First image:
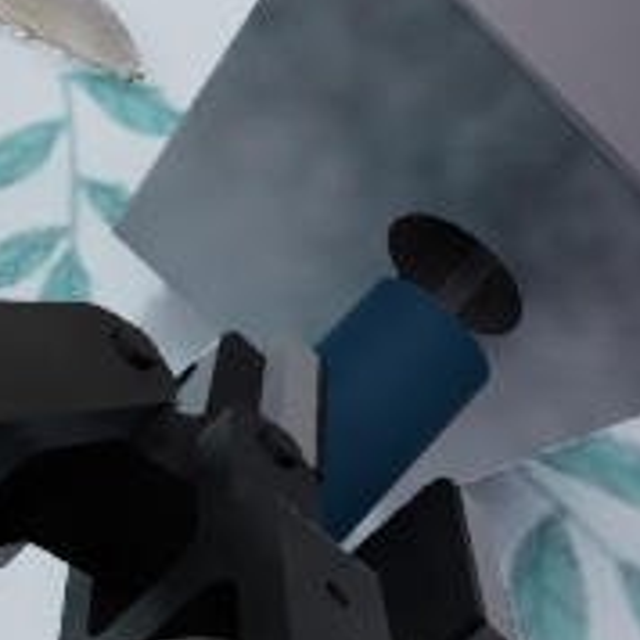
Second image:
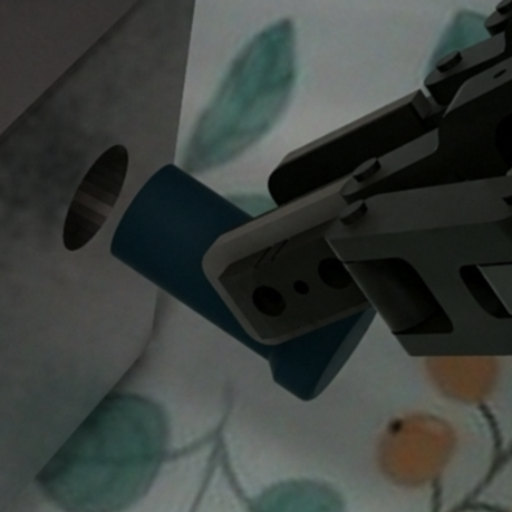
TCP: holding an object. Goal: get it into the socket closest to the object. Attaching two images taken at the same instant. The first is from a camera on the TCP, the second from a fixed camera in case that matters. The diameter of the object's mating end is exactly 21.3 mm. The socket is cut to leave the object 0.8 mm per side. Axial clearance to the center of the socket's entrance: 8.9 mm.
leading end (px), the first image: (431, 331)
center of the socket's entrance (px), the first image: (453, 276)
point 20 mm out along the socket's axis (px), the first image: (370, 373)
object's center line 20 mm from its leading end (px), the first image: (338, 432)
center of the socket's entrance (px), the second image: (96, 197)
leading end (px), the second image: (141, 209)
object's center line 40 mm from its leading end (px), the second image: (311, 322)
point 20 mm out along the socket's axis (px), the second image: (182, 243)
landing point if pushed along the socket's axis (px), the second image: (103, 189)
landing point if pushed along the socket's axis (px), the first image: (467, 288)

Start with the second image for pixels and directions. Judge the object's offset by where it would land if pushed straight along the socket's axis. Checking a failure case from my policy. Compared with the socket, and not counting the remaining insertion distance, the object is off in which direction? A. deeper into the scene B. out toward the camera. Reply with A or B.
A

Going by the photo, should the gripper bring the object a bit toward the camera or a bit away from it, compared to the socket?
A bit toward the camera, 2 mm.

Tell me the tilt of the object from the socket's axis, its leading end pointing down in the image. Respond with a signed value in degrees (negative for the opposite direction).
-6

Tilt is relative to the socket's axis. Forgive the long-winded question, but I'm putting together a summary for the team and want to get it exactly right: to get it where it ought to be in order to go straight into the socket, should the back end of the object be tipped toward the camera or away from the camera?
Toward
